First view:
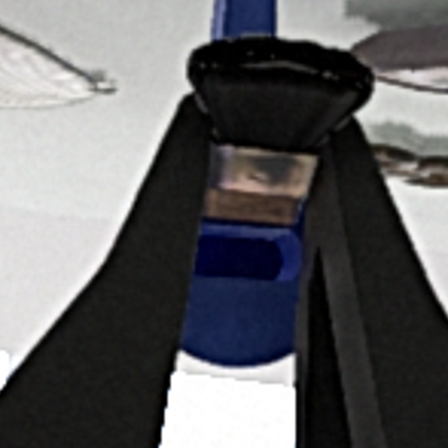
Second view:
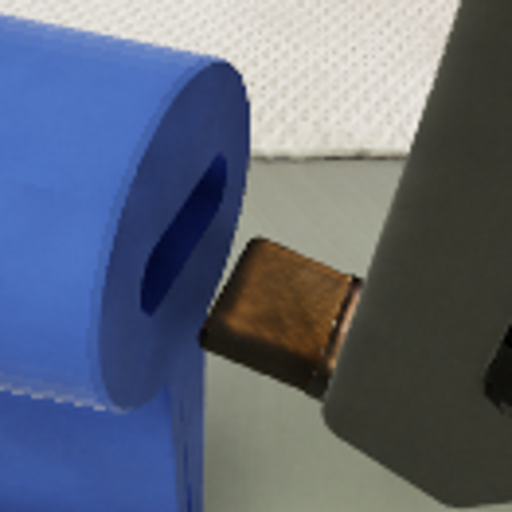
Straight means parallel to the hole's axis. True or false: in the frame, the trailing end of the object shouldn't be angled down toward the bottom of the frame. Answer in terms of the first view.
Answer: False
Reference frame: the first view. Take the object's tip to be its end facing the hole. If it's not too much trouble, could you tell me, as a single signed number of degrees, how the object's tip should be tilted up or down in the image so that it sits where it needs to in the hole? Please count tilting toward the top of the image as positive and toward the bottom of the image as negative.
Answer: +19°
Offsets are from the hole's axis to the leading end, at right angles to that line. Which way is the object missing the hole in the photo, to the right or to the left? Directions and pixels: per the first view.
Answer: It's missing it to the right.
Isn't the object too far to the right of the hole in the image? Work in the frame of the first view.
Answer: Yes
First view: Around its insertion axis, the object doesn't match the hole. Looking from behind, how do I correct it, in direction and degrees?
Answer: Counter-clockwise by 3°
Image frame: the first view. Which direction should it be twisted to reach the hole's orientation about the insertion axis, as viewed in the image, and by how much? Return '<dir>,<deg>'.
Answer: counterclockwise,3
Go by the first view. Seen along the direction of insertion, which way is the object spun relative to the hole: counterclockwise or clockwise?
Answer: It's spun clockwise.
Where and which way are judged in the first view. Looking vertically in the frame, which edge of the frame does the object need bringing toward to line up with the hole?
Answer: The bottom edge
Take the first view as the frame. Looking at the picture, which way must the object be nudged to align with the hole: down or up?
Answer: Down
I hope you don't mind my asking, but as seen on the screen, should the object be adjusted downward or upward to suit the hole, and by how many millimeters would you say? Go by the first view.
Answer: Downward, 4.8 mm
